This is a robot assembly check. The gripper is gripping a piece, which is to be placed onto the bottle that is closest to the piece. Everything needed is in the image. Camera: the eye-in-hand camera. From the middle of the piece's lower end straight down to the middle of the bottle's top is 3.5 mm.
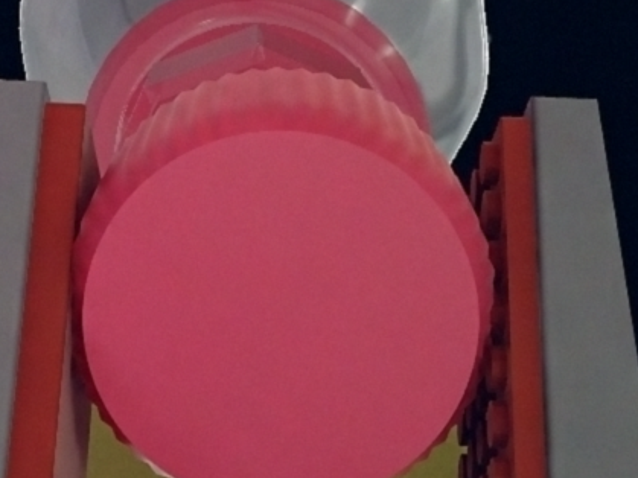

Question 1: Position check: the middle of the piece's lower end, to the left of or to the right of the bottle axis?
right

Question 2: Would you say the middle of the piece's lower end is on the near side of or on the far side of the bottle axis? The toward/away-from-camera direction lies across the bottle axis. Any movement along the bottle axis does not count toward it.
far side

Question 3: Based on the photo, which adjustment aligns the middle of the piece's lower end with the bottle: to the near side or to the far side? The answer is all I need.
near side
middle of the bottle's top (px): x=254, y=200
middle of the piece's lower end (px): x=278, y=258
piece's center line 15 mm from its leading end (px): x=279, y=319
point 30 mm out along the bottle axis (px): x=254, y=320
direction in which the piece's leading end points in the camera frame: [0.06, -0.20, 0.98]
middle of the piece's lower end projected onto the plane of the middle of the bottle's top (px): x=277, y=246
